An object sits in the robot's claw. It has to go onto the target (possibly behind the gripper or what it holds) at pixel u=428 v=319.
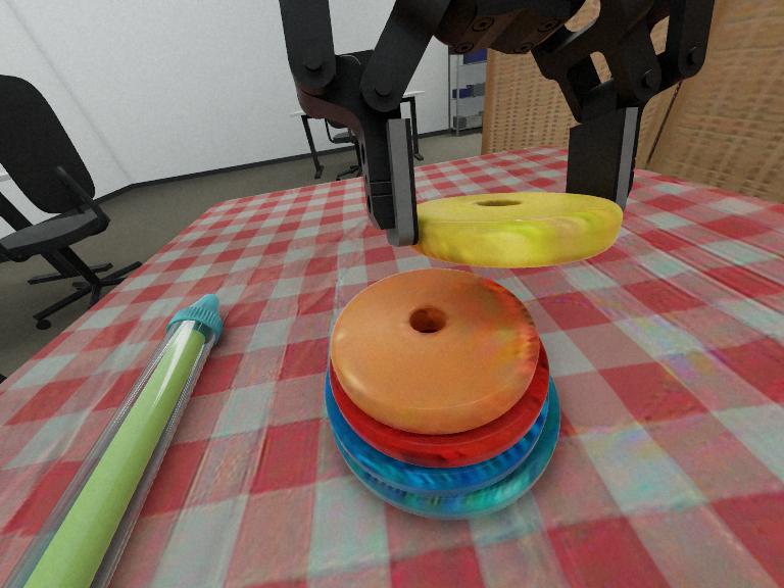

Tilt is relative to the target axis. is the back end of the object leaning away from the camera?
yes
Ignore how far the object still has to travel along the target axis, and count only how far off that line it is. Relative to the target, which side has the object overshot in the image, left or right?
Right
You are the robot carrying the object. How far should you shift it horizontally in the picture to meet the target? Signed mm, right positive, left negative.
-27.4 mm
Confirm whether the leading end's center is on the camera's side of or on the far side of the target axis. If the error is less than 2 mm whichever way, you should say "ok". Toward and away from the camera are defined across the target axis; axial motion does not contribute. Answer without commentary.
Far side
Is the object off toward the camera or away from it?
away
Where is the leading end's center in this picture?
(496, 238)
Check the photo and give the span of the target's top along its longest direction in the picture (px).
204 px
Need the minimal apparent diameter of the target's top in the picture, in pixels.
142 px
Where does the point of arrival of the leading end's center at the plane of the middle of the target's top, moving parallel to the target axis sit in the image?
(491, 288)
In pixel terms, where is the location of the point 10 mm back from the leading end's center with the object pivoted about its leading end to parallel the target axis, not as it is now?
(499, 215)
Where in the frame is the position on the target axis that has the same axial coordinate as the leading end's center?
(424, 269)
